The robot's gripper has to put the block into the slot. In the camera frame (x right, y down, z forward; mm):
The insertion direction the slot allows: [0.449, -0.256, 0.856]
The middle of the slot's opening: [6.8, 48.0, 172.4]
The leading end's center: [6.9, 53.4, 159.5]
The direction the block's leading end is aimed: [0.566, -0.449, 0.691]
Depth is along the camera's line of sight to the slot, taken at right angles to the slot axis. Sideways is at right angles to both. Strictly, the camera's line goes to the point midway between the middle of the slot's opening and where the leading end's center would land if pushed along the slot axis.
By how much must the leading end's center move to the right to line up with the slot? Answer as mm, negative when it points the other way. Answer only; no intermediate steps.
-6.1
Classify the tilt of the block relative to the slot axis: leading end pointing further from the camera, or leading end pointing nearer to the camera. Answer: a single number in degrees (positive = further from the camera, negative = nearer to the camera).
-16
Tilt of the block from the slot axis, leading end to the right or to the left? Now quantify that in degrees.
0°
